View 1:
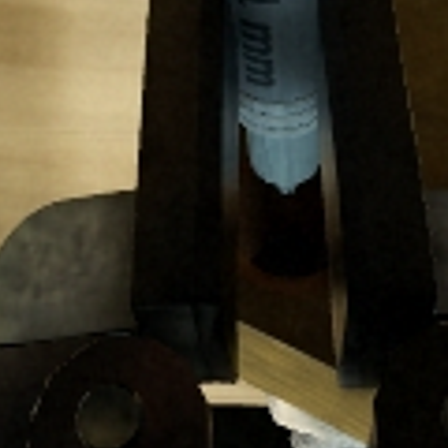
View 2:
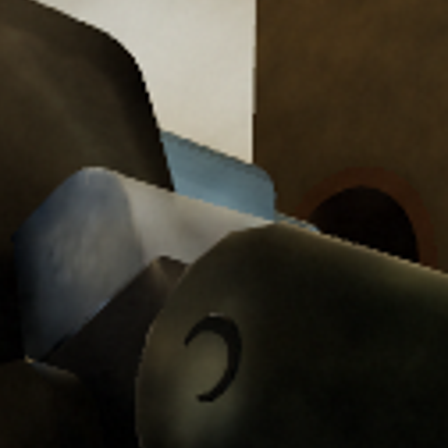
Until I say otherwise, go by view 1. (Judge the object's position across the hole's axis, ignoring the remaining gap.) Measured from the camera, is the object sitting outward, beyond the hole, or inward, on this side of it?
Outward
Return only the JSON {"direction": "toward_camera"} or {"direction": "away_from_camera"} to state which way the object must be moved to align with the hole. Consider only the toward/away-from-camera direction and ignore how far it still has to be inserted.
{"direction": "toward_camera"}
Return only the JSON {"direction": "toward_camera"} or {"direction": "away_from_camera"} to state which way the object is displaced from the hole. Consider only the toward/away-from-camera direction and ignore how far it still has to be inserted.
{"direction": "away_from_camera"}
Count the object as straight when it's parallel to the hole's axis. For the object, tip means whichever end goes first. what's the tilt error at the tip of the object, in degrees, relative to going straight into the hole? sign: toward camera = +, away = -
+5°
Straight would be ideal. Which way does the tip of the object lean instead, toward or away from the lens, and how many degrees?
Toward the lens, 5°
